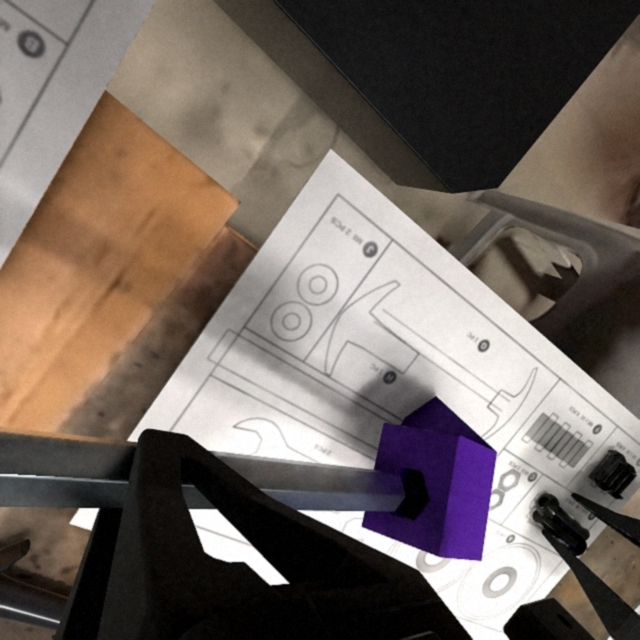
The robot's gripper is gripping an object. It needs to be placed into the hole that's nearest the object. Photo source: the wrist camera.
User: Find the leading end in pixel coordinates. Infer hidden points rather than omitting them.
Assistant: [389, 490]
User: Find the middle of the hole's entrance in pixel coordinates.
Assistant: [405, 493]
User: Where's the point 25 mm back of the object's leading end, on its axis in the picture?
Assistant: [355, 488]
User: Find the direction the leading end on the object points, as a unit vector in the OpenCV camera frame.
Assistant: [0.67, 0.29, 0.68]
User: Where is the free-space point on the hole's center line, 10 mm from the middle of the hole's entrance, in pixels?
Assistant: [393, 490]
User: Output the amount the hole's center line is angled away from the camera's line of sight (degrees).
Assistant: 33.0
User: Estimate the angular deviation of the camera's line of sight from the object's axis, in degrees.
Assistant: 34.4
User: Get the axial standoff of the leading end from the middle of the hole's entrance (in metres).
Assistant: 0.0035
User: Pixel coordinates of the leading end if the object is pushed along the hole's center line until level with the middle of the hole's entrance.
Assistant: [393, 491]
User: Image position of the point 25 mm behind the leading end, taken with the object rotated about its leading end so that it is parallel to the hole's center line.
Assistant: [355, 482]
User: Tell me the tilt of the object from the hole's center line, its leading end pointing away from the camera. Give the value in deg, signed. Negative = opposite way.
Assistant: +0.9
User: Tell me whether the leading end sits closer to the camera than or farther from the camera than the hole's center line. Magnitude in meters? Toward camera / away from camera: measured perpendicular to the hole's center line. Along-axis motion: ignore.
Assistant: 0.0068 m farther
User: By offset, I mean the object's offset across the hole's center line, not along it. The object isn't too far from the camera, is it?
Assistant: Yes, it is.
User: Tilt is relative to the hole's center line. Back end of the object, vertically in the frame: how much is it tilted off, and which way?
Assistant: 5.2°, down
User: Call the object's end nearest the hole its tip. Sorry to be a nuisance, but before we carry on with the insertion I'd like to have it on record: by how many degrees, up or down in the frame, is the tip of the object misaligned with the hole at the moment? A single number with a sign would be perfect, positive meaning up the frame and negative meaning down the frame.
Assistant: +5.2°
